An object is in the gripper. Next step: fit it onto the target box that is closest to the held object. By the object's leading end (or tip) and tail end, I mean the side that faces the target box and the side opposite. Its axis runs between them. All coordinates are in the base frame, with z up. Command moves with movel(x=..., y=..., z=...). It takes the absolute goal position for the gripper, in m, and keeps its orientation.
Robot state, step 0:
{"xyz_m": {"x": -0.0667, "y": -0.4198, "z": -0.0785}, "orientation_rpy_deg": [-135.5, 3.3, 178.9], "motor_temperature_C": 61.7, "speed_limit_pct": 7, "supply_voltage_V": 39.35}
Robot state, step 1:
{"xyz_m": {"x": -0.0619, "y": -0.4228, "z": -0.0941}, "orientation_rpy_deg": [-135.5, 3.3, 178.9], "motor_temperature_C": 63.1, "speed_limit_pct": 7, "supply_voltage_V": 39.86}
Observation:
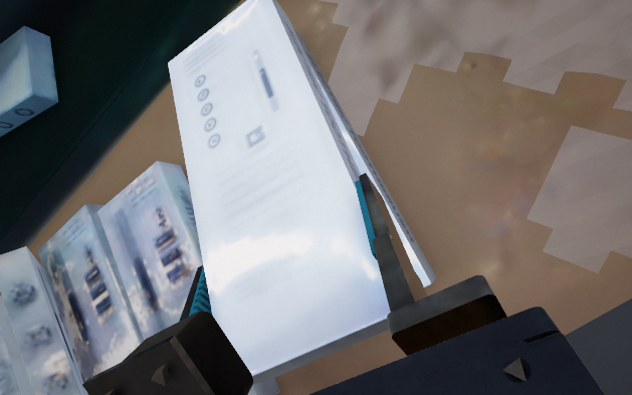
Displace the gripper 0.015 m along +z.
movel(x=-0.0619, y=-0.4228, z=-0.0791)
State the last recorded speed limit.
7%
